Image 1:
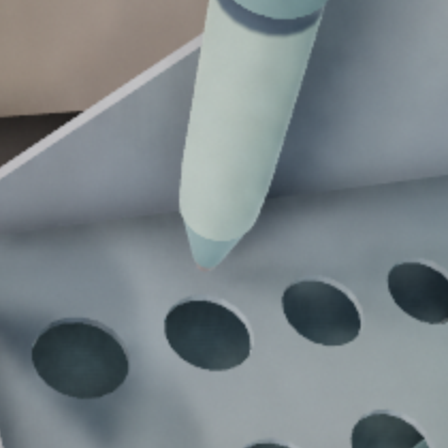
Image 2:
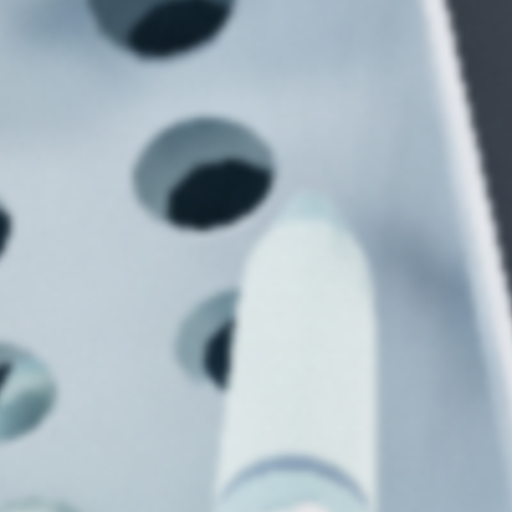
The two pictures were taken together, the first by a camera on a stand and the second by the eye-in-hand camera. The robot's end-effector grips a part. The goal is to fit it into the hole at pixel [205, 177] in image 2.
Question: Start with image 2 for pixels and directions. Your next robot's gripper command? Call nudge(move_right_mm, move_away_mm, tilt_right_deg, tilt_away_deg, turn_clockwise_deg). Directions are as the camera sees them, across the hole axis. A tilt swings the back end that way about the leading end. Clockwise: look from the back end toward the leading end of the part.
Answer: nudge(-8.2, -1.6, 7, 10, 0)
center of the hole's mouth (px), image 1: [209, 332]
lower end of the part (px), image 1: [205, 264]
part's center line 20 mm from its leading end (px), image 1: [225, 177]
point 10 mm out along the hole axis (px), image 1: [228, 285]
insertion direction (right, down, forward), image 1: [-0.33, 0.54, 0.78]
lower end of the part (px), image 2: [312, 198]
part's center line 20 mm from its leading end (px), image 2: [306, 312]
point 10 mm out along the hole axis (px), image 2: [215, 246]
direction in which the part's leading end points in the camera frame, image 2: [0.04, -0.34, 0.94]
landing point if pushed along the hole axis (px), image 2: [307, 175]
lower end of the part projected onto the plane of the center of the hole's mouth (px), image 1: [198, 280]
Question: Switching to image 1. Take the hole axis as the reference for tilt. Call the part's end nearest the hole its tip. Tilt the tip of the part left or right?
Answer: Left
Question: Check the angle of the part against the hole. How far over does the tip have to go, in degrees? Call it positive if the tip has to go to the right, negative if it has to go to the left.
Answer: -4°
